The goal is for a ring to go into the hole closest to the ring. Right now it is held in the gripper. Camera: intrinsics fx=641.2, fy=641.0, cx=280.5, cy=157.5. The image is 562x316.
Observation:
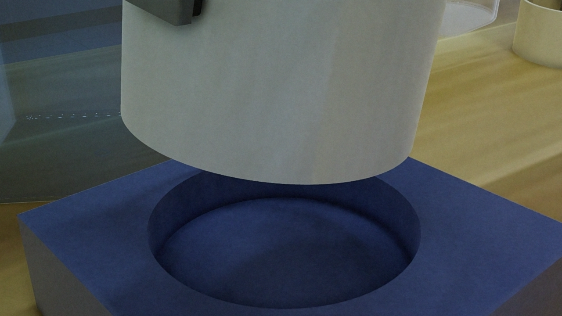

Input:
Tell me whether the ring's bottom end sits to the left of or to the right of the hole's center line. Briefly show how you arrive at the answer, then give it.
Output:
Lower end at (269, 115), hole at (284, 218)
Gap along the axis ≈ 35.8 mm
Pushed straight in, it lands at (270, 220)
Its miss has a component of 14.0 px to the left
Scale that way ≈ 3.2 px/mm
Offset = 14.0 / 3.2 = 4.4 mm
So: left
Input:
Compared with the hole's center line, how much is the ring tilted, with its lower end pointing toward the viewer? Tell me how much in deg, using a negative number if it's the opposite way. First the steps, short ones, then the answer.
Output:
Lower end at (269, 115)
30 mm back along its center line: (282, 11)
If it were straight, that would be at (268, 11)
The difference has a component of 0.9 px away from the viewer
At about 0.96 px/mm, that's 0.9 / 0.96 = 0.9 mm
Its top leans asin(0.9 / 30) = 2° that way, so its lower end points toward the viewer
So: 2
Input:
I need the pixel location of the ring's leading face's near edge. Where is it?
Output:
(268, 182)
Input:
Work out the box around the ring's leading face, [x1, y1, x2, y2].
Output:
[121, 68, 413, 184]
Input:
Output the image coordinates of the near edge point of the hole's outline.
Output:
(285, 308)
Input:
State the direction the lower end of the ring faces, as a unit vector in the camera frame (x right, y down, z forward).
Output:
[-0.12, 0.90, 0.43]
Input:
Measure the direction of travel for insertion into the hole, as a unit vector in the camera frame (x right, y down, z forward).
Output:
[0.00, 0.89, 0.46]
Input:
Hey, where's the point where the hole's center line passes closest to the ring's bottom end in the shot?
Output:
(284, 113)
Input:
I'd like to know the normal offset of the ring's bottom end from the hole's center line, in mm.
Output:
4.5 mm
